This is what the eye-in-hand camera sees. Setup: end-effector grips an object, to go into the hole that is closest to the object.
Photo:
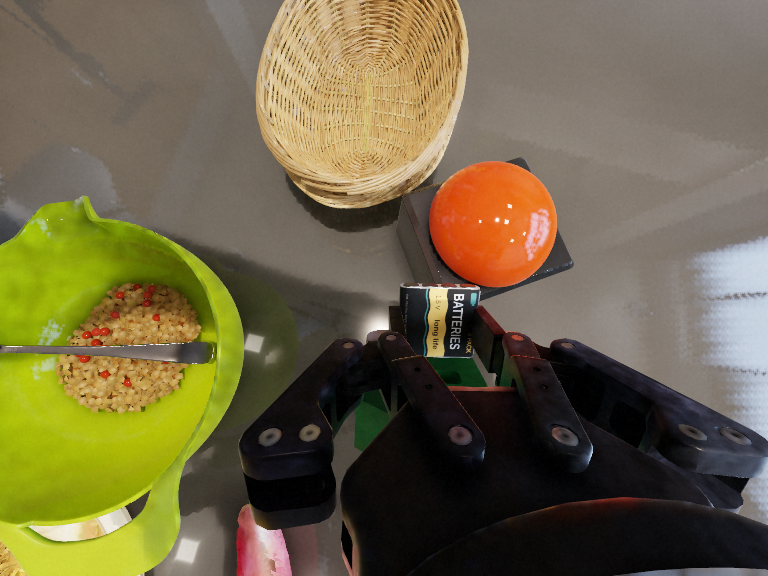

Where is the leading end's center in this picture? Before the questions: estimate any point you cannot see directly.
(434, 354)
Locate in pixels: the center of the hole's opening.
(422, 375)
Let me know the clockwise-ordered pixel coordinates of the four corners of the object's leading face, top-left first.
(397, 349), (469, 350), (474, 359), (398, 357)
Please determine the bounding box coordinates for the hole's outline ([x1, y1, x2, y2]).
[384, 366, 463, 384]
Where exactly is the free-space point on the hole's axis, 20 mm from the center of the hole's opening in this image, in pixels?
(426, 346)
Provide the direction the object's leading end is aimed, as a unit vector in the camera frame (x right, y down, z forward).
[-0.02, 0.97, 0.23]
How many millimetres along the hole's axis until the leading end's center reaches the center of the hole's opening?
14.0 mm
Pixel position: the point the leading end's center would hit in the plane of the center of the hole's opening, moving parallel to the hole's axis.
(431, 373)
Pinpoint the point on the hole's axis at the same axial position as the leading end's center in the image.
(425, 355)
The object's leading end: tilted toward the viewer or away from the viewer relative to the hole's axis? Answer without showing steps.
toward
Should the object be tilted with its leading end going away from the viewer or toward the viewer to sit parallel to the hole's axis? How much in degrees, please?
away, 5°
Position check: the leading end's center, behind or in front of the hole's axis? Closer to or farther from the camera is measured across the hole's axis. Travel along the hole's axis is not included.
behind
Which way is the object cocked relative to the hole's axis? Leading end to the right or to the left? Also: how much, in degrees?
right, 4°
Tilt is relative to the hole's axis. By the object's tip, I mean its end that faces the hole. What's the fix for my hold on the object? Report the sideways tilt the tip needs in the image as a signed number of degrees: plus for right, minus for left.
-4°
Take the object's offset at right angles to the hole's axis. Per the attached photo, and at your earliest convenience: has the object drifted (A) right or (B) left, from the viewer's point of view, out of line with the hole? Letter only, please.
A
